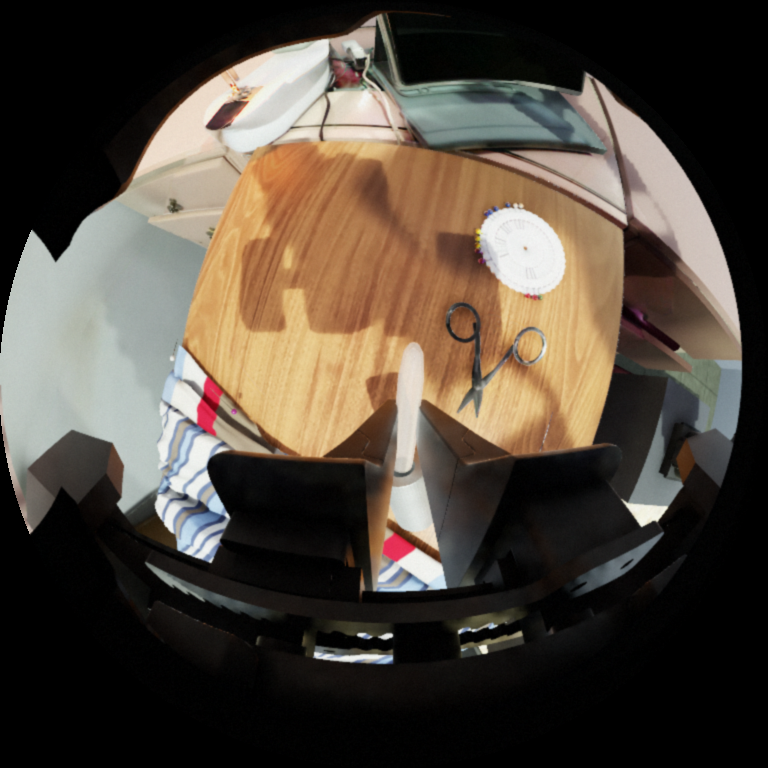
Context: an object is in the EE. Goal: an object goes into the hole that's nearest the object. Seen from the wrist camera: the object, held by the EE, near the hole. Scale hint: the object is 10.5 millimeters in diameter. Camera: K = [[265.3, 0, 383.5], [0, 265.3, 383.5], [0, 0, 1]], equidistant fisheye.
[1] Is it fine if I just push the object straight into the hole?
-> Not yet. Swing the object's rear end 13° left and 12° away from the camera, pivoting on its leading end. Then guide it straight in.
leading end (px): (401, 463)
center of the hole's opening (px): (401, 466)
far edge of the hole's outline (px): (399, 457)
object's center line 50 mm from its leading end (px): (410, 387)
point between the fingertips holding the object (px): (403, 411)
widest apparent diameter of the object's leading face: 21 px
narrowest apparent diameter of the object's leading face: 17 px
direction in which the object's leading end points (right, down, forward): [-0.01, 0.77, 0.64]
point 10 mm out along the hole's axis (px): (397, 453)
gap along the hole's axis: 2.2 mm
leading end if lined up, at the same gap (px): (400, 464)
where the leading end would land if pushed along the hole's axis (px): (402, 466)
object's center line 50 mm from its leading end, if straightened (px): (375, 377)
